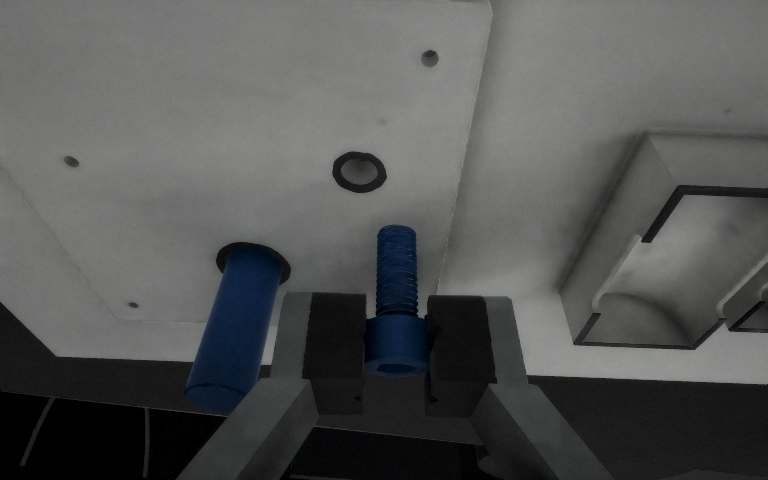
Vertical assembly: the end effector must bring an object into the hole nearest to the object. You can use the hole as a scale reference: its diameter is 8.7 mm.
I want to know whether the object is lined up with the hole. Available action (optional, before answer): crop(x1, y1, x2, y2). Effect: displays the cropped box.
crop(230, 110, 530, 410)
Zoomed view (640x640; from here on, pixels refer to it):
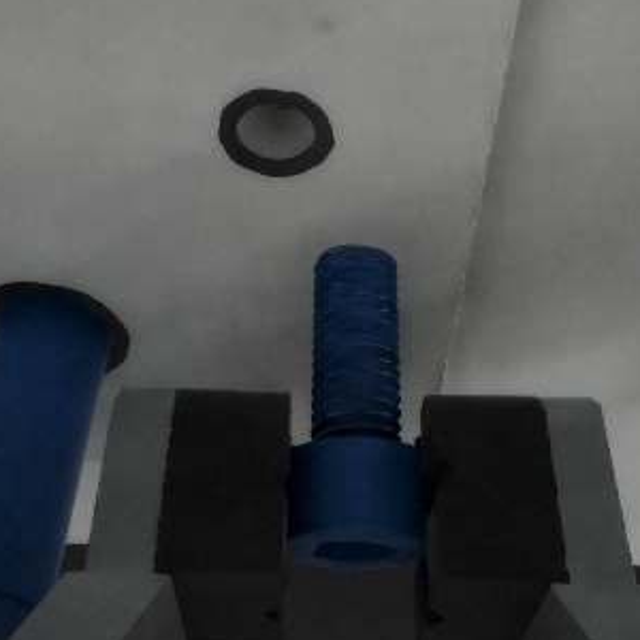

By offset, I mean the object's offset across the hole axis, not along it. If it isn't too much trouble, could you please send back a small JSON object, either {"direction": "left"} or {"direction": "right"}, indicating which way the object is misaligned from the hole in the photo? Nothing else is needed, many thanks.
{"direction": "right"}

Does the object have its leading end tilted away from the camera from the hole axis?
No

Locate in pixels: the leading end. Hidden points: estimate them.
x=355, y=263

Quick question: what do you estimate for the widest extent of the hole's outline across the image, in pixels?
79

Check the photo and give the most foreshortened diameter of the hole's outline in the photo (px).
61

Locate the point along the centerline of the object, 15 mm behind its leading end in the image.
x=355, y=404

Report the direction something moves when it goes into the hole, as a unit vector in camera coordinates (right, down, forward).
[0.03, -0.74, 0.67]

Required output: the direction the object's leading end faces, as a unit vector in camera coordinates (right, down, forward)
[0.02, -0.86, 0.51]

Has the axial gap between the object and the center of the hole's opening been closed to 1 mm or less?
No

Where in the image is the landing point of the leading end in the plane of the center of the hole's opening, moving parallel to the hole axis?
x=357, y=138

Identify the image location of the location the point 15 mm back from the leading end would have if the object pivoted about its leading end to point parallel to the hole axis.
x=354, y=387
